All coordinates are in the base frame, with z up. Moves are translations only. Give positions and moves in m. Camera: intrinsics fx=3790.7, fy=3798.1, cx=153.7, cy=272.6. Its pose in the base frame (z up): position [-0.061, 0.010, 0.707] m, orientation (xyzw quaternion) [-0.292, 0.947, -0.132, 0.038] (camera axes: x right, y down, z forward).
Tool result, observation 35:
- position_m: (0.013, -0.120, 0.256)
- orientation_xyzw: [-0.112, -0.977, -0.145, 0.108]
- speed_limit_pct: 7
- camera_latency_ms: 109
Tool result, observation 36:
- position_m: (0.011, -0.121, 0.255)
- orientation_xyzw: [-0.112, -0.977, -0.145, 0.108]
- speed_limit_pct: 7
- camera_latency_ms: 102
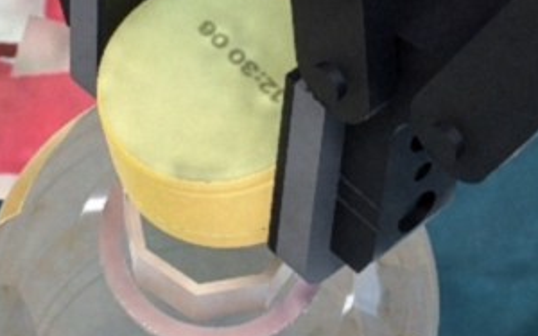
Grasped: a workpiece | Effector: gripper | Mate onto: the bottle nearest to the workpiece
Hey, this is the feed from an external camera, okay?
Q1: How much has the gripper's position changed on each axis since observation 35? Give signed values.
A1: (-0.002, -0.001, -0.001)
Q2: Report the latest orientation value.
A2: [-0.112, -0.977, -0.145, 0.108]
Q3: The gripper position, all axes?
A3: (0.011, -0.121, 0.255)
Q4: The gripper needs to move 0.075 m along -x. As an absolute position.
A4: (-0.064, -0.121, 0.255)
